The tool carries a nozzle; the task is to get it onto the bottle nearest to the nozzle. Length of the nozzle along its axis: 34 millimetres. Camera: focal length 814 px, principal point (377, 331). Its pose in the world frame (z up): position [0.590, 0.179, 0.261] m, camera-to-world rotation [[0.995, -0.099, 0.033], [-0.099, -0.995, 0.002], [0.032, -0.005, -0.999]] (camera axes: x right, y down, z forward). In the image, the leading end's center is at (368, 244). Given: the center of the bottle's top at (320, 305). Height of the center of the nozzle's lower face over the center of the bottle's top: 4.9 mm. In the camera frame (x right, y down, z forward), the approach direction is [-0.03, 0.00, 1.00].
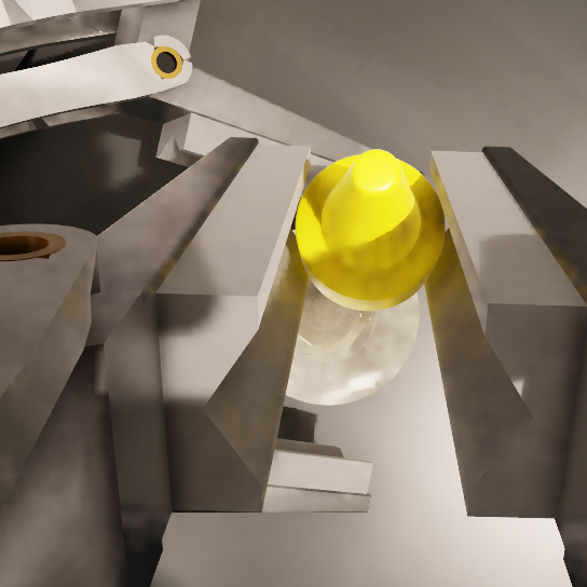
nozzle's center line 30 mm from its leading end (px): (375, 182)
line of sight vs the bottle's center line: 3°
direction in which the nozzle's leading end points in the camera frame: [-0.04, 0.12, 0.99]
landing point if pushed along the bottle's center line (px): (367, 247)

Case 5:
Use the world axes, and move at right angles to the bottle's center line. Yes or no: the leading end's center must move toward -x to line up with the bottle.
yes

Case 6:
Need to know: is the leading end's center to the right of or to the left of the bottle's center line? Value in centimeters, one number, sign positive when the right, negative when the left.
0.71

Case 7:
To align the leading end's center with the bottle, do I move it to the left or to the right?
left

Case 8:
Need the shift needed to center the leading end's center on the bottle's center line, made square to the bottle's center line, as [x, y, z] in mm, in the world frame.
[-7.9, -8.0, 0.0]

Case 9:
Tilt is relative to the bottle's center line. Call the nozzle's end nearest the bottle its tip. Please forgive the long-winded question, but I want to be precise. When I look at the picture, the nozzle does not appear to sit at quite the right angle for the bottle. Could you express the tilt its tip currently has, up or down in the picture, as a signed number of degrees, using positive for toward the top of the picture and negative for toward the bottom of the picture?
-7°

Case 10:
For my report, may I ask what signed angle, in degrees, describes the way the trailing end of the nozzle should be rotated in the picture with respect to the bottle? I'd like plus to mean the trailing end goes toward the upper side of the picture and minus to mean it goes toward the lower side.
-7°

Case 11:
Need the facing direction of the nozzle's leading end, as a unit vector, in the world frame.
[-0.02, -0.11, -0.99]

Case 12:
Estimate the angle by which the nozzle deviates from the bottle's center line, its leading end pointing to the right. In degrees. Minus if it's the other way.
0

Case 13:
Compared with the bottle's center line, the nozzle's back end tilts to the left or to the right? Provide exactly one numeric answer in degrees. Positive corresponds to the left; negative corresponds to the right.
0

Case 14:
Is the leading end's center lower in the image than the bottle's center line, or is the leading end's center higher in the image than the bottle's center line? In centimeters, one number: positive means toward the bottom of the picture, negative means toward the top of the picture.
-0.88
